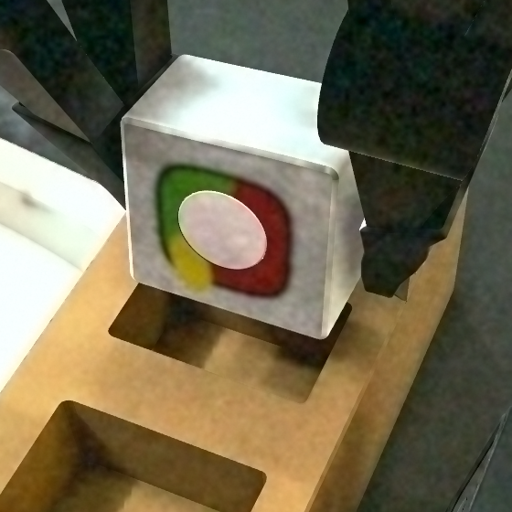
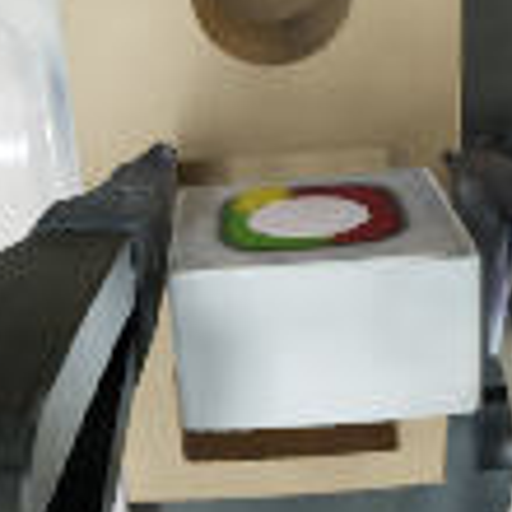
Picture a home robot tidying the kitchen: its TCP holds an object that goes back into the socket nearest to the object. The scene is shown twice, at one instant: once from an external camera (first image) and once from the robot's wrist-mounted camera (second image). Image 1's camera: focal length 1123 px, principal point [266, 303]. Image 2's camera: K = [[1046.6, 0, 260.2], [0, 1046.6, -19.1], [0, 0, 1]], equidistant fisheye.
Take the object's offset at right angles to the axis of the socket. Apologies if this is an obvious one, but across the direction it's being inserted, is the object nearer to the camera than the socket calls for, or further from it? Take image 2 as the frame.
nearer
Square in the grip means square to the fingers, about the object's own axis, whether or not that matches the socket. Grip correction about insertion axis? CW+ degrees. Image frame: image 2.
+4°
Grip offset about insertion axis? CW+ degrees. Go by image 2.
-4°
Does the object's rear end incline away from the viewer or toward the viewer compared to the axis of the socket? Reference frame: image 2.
Toward
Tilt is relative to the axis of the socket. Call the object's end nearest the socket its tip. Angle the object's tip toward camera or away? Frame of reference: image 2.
toward
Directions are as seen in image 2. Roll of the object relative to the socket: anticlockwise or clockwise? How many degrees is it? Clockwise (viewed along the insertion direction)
Anticlockwise, 1°
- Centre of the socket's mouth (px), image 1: [230, 319]
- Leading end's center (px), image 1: [249, 275]
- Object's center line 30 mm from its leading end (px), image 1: [250, 137]
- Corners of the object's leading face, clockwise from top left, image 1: [181, 214], [367, 268], [326, 344], [128, 282]
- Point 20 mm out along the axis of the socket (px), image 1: [222, 249]
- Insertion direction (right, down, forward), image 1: [0.04, 0.61, 0.79]
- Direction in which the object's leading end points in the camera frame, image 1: [-0.02, 0.72, 0.69]
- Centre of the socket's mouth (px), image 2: [282, 222]
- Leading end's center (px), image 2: [307, 241]
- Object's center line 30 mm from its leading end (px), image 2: [322, 327]
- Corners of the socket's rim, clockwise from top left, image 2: [150, 161], [407, 146], [405, 276], [163, 291]
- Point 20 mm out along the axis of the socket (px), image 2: [289, 289]
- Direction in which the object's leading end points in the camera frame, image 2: [-0.02, -0.12, 0.99]
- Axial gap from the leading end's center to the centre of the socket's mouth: 11.4 mm
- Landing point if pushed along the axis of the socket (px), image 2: [302, 206]
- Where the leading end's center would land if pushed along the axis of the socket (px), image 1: [252, 313]
